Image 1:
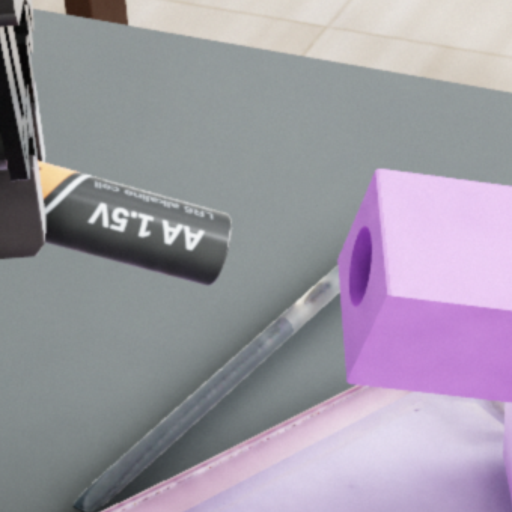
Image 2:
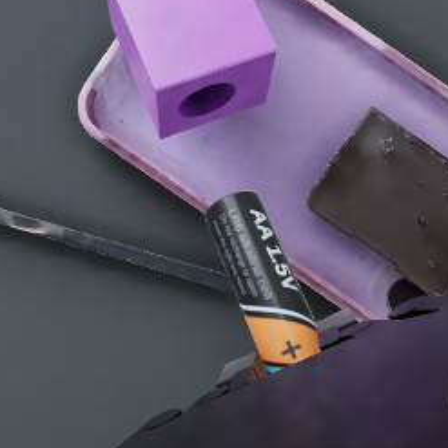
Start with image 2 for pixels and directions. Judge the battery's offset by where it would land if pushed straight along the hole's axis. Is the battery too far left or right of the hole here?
left
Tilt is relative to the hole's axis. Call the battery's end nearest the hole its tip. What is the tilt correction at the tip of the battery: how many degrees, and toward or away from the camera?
10° toward the camera
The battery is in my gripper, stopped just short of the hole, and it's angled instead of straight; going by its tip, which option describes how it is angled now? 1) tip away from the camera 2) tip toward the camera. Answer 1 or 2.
1
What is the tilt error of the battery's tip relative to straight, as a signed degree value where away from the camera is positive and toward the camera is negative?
+10°
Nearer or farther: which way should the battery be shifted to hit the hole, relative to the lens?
Nearer
